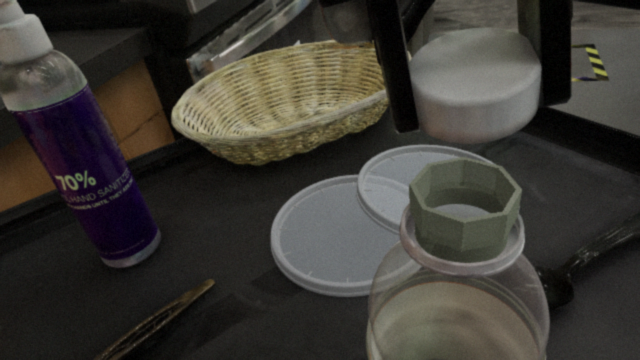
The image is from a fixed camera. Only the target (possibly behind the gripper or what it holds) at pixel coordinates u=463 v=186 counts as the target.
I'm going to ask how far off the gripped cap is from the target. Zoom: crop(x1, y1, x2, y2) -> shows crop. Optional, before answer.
crop(270, 20, 570, 320)
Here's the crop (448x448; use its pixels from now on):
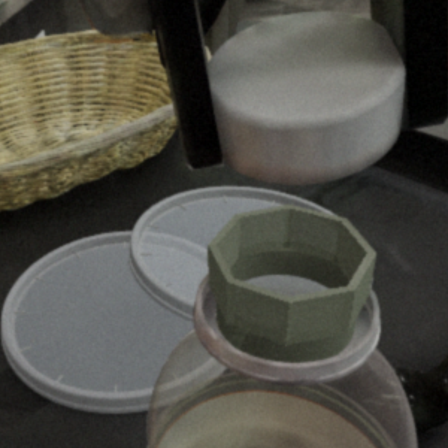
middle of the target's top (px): (289, 248)
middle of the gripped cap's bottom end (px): (301, 122)
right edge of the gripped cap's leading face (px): (402, 118)
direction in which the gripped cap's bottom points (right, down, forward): [0.27, 0.65, 0.71]
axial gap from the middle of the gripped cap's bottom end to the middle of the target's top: 15.2 mm
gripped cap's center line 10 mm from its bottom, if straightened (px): (305, 73)
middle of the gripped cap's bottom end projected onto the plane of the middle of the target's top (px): (296, 189)

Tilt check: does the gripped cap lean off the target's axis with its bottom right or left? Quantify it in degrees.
right, 4°

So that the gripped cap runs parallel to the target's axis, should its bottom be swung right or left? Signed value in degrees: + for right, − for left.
-4

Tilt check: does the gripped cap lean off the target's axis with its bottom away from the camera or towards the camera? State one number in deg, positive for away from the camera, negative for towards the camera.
13

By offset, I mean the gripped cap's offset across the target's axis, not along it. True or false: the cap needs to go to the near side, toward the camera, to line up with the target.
True

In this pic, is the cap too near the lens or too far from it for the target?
Too far
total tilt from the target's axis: 13°
